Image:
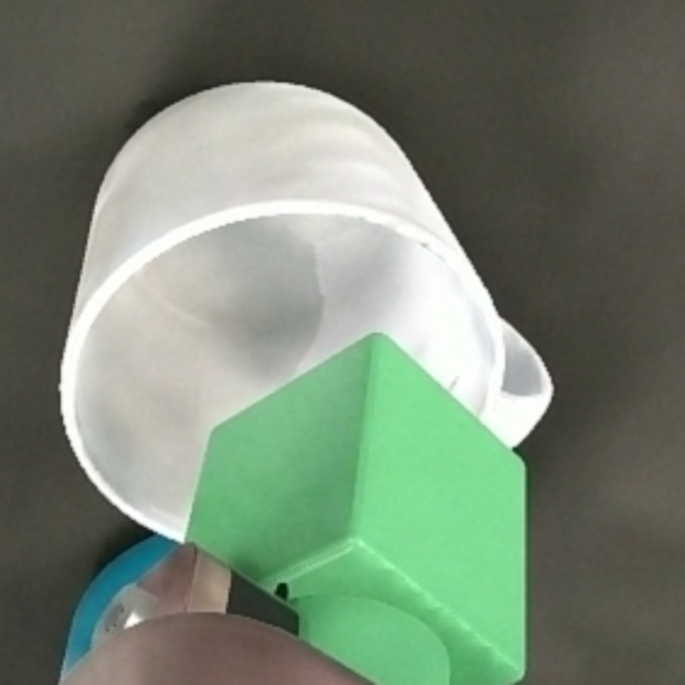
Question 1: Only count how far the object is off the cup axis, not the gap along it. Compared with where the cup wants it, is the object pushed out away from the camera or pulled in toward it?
Pushed out
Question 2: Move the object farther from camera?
No
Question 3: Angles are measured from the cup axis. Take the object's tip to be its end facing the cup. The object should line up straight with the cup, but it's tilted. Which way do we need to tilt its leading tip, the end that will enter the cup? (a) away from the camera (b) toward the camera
a
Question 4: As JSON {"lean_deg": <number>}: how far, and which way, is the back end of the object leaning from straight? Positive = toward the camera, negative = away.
{"lean_deg": -4.8}
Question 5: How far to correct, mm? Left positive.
9 mm
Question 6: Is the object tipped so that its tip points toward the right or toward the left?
Its tip points toward the right.
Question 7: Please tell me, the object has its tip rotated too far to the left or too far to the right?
Too far to the right.
